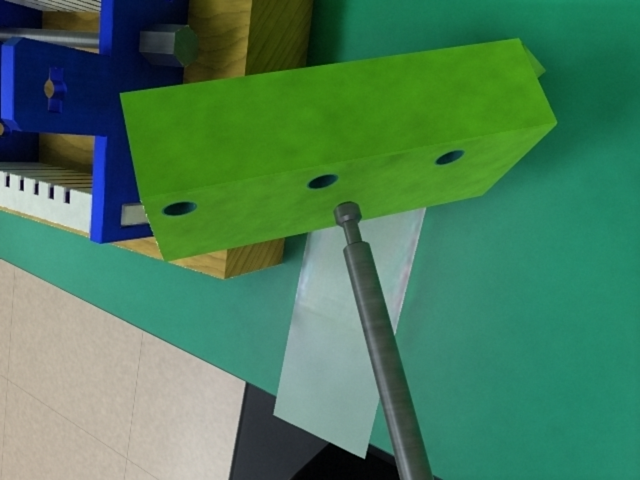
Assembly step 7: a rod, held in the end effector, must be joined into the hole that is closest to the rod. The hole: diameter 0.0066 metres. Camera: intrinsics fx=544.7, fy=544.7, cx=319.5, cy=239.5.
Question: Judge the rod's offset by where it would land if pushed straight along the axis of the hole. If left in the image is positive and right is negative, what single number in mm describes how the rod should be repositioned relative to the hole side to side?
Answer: +3.3 mm
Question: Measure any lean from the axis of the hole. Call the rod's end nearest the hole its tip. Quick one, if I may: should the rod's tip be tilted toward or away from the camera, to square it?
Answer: Toward
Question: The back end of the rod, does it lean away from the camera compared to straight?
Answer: No
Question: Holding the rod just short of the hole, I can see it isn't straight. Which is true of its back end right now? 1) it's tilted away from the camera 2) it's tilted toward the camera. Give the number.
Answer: 2
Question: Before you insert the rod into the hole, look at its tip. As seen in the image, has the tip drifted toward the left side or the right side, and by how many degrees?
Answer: The right side, 2 degrees
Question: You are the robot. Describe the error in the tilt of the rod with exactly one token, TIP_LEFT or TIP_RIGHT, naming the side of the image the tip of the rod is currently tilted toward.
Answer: TIP_RIGHT
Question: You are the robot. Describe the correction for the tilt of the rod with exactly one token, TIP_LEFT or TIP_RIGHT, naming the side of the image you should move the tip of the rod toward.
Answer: TIP_LEFT
